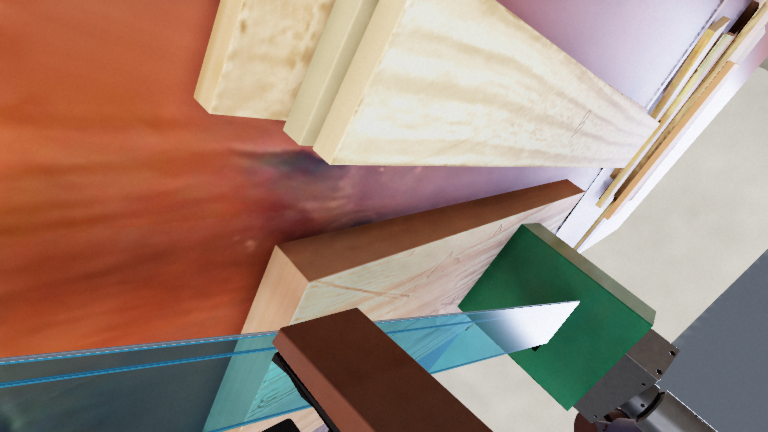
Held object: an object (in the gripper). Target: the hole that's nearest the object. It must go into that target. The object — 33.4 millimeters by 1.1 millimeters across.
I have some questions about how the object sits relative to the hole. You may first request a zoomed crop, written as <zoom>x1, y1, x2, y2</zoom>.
<zoom>470, 220, 660, 410</zoom>
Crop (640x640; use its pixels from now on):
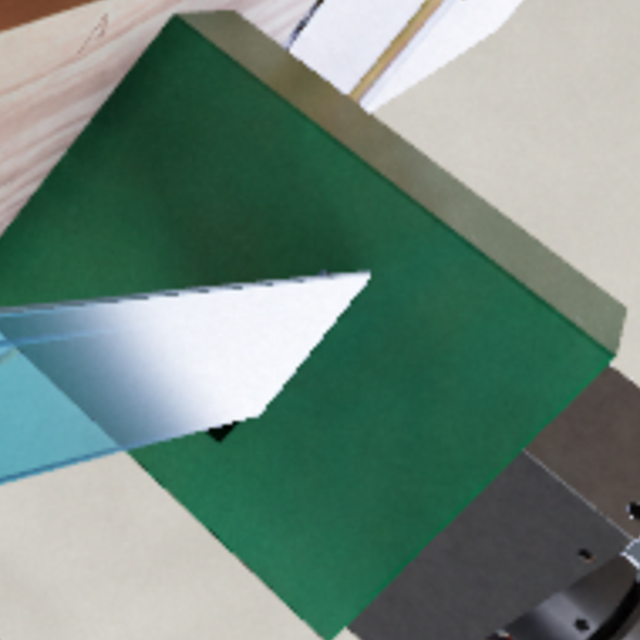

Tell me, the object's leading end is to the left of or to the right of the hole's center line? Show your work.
Leading end at [312, 343], hole at [270, 357]
Gap along the axis ≈ 2.5 mm
Pushed straight in, it lands at [315, 341]
Its miss has a component of 45.7 px right
Scale that way ≈ 5.82 px/mm
Offset = 45.7 / 5.82 = 7.9 mm
Answer: Right

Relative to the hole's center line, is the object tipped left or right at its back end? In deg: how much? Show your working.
Leading end at [312, 343]
50 mm back along its center line: [199, 365]
If it were straight, that would be at [241, 408]
The difference has a component of 44.5 px left
At about 6.77 px/mm, that's 44.5 / 6.77 = 6.6 mm
Its back end leans asin(6.6 / 50) = 8° that way, so its leading end points right
Answer: 8 deg left

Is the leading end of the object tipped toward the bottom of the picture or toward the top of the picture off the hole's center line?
Down

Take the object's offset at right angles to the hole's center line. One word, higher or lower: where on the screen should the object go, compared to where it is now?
lower

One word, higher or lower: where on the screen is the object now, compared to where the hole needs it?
higher

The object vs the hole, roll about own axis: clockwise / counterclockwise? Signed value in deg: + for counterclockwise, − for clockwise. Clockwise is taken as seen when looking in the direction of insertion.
3
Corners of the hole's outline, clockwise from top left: [324, 266], [355, 292], [218, 444], [190, 418]
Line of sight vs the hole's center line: 18 deg
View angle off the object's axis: 20 deg
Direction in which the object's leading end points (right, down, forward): [0.65, 0.11, 0.75]
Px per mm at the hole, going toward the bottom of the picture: 5.5
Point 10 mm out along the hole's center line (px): [257, 369]
